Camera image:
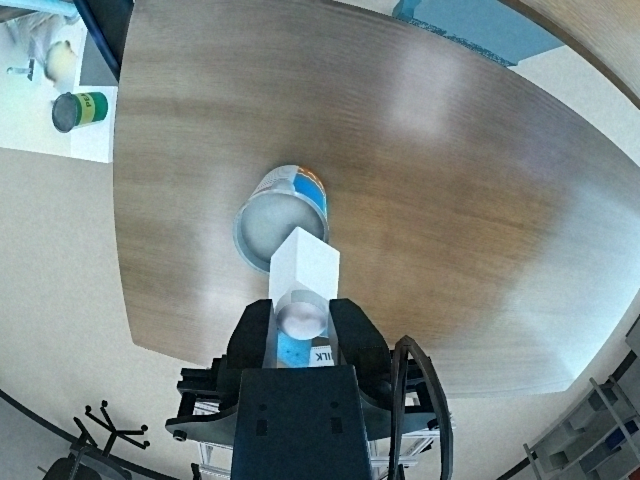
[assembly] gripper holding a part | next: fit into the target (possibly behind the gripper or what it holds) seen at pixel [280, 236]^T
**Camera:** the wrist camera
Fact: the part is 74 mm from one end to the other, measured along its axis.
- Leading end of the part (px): [305, 255]
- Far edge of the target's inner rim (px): [274, 273]
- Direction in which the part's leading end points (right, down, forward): [0.00, -0.42, 0.91]
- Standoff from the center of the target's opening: 1 mm
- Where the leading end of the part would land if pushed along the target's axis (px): [305, 254]

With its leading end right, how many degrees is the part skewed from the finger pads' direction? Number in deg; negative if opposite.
4

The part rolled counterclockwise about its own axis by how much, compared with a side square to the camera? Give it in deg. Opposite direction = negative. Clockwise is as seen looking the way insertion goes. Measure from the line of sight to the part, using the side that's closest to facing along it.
-30

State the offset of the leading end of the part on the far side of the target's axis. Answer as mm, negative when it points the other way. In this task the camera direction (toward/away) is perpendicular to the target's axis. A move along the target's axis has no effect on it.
10

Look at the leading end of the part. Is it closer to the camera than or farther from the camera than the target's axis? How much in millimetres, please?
Farther, 10 mm

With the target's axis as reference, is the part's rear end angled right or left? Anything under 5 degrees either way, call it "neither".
neither
